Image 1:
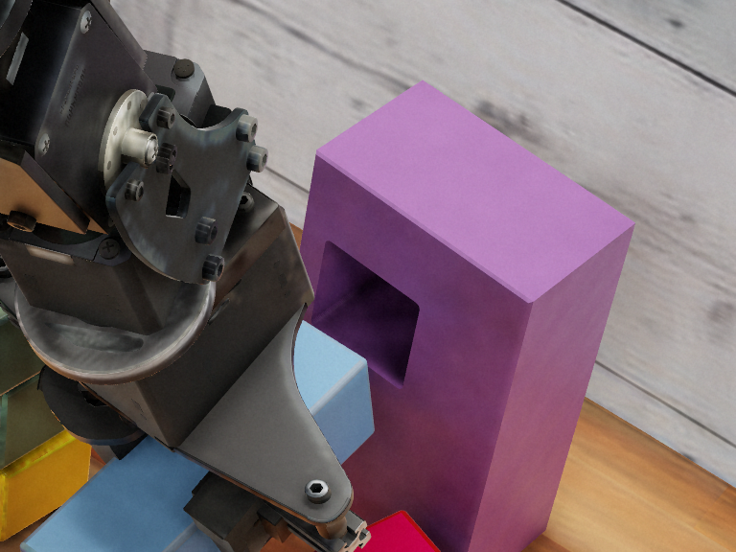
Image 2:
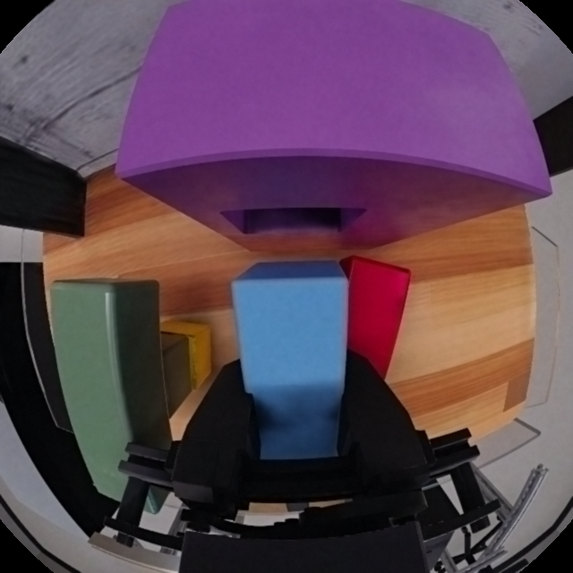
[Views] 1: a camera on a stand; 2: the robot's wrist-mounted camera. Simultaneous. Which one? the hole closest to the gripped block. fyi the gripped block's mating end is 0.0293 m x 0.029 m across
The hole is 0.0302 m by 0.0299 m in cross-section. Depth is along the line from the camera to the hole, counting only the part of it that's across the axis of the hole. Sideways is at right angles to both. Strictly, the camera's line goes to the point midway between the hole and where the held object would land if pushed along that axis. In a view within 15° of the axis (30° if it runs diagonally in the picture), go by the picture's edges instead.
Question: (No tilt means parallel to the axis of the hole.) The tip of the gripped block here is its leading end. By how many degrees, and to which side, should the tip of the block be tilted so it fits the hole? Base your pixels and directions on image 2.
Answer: 2° to the right
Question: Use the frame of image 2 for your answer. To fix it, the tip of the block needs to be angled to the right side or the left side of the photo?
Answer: It needs to be angled to the right side.
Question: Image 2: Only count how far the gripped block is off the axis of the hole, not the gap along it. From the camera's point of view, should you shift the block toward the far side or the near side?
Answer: The near side
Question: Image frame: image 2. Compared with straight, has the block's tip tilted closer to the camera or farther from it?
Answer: Closer to the camera.
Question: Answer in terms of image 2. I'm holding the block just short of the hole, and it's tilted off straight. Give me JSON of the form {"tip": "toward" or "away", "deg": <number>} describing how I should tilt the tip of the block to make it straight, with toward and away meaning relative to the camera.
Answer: {"tip": "away", "deg": 12}
